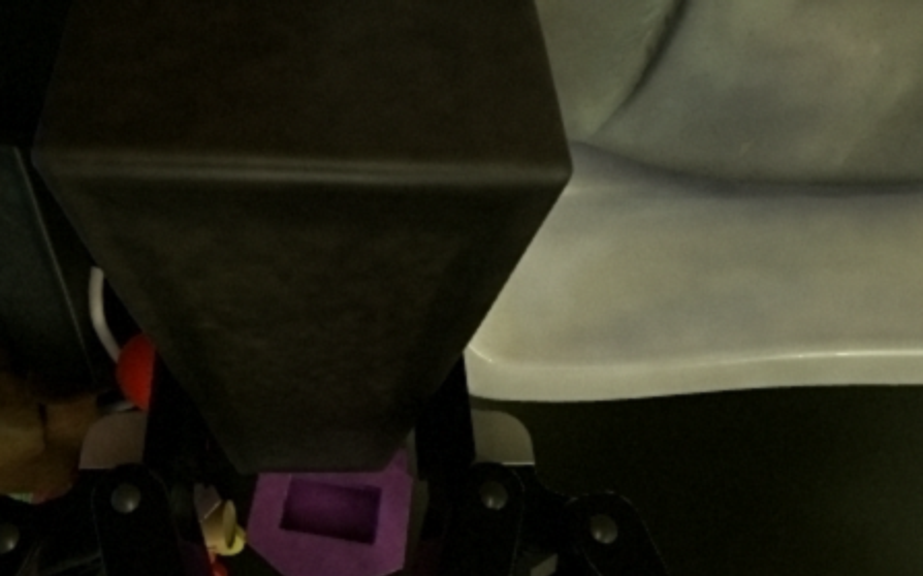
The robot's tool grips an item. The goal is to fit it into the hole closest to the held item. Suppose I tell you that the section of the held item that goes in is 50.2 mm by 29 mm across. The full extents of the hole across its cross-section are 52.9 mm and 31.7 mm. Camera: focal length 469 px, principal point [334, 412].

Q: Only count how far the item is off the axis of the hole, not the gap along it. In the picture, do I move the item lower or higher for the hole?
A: Move it lower in the picture.
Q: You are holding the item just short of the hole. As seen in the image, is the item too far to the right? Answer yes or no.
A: No
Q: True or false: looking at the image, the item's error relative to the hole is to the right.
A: False
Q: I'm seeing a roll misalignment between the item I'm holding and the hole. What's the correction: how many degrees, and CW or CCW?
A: 10° CW
